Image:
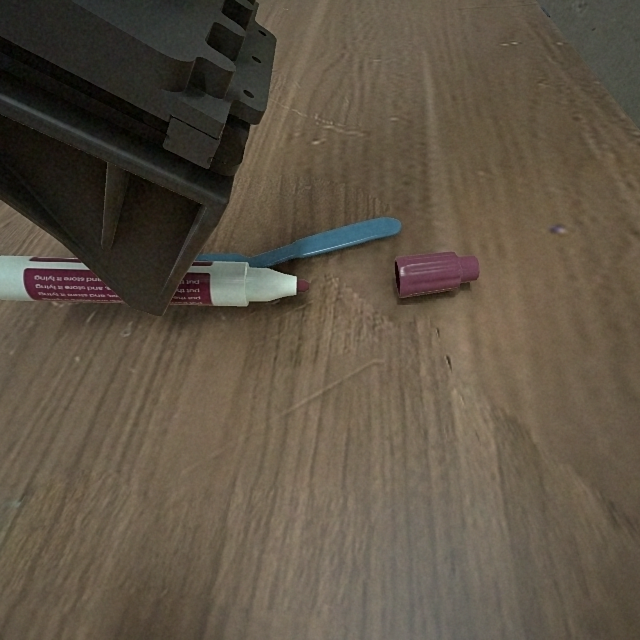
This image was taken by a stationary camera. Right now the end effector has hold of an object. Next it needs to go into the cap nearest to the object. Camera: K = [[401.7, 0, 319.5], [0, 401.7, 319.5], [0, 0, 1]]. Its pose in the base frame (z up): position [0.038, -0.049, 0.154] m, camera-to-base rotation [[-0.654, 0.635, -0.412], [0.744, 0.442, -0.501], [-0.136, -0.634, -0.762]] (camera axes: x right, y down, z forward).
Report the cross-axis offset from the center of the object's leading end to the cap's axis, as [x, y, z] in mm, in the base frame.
[-3.4, -3.1, -6.2]

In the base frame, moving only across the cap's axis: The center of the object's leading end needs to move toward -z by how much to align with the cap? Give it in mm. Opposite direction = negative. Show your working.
Move toward the bottom of the picture ≈ 1.2 mm, along [0.51, 0.49, -0.71]
Move further from the camera ≈ 7.7 mm, along [-0.52, -0.48, -0.71]
z: 1.2 × -0.71 + 7.7 × -0.71 = -6.3 mm
Answer: 6.3

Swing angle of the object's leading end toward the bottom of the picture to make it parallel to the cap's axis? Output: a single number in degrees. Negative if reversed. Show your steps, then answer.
Leading end at [308, 286]
50 mm back along its center line: [180, 282]
If it were straight, that would be at [188, 301]
The difference has a component of 19.1 px toward the top of the picture
At about 2.53 px/mm, that's 19.1 / 2.53 = 7.5 mm
Its back end leans asin(7.5 / 50) = 9° that way, so its leading end points toward the bottom of the picture
Answer: -9

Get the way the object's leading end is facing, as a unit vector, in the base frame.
[-0.67, 0.72, -0.20]

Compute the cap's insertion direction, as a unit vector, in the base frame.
[-0.68, 0.73, 0.01]

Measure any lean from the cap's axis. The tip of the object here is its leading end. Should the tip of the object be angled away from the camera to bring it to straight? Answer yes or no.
no
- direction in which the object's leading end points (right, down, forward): [1.00, 0.02, 0.07]
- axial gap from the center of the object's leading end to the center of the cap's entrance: 35.7 mm
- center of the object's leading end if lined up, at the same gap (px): [311, 288]
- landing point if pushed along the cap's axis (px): [399, 274]
